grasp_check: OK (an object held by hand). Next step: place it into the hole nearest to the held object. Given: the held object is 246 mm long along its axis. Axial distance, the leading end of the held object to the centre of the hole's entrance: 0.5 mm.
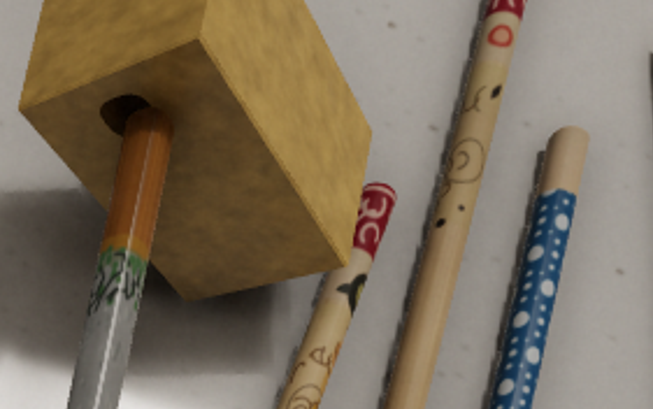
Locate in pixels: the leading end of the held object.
[151, 121]
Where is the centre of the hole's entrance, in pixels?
[128, 116]
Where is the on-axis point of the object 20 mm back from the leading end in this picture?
[126, 242]
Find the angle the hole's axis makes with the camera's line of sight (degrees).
51
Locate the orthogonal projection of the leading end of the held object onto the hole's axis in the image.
[128, 119]
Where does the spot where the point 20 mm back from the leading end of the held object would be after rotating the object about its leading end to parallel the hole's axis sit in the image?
[125, 241]
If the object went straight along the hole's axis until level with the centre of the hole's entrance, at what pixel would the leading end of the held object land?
[152, 118]
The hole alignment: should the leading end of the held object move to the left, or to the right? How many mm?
3.5 mm left
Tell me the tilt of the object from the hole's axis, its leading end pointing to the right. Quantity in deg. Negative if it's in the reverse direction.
0
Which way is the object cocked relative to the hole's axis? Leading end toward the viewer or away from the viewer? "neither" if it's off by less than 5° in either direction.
neither
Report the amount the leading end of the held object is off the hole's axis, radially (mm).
3.5
